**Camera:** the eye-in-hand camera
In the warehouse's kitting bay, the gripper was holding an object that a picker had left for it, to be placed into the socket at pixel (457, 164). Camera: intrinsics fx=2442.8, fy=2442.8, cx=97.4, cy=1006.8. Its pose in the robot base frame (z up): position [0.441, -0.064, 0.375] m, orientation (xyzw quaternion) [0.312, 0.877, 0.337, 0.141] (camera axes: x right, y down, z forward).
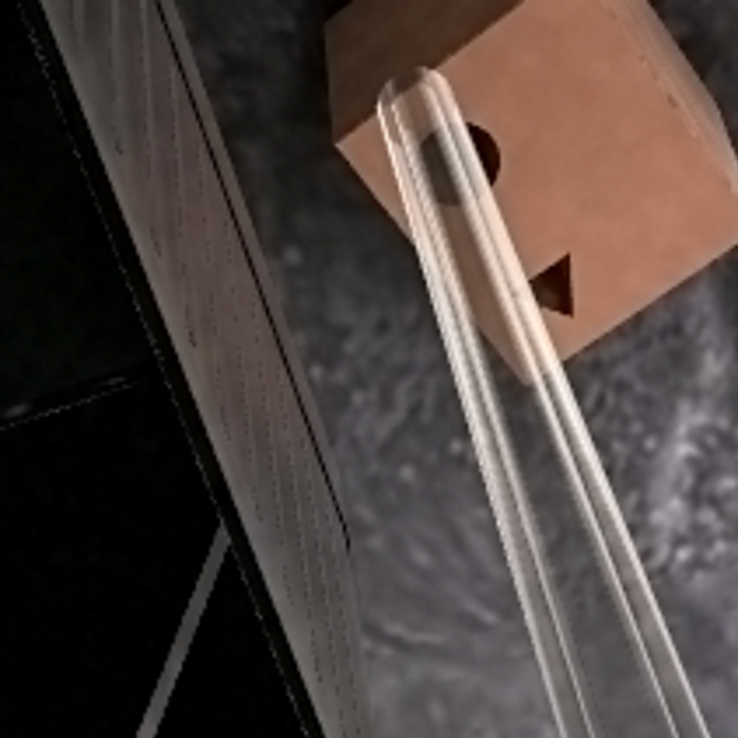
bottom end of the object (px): [415, 107]
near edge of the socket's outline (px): [450, 123]
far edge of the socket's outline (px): [463, 204]
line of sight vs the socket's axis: 24 deg
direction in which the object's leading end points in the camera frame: [0.01, -0.58, 0.82]
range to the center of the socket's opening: 34.5 cm
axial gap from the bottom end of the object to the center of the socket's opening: 1 mm
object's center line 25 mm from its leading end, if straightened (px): [427, 191]
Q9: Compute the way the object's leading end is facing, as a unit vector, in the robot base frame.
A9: [0.10, 0.08, -0.99]
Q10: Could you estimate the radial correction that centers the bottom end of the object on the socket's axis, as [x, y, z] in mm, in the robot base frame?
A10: [0.4, 10.0, 0.0]
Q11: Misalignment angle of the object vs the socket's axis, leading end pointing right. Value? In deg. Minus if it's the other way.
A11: -3
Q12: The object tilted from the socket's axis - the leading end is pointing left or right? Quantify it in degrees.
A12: 3 deg left
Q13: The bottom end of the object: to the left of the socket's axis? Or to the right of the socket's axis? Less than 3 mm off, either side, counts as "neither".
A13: left
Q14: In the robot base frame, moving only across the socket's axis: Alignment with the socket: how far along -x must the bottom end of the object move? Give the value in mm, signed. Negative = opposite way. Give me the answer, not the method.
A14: 0
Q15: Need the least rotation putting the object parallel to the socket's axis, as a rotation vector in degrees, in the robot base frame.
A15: [-5, 6, 0]
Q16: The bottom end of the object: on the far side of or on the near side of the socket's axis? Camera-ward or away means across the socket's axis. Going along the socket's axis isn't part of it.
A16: near side
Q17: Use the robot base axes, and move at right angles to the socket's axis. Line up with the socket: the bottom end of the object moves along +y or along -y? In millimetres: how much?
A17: 10 mm +y
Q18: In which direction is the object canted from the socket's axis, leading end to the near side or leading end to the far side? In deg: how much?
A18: 7 deg to the far side
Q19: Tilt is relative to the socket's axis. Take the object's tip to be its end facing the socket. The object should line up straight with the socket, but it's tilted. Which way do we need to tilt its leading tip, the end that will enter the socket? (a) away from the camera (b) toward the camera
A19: b
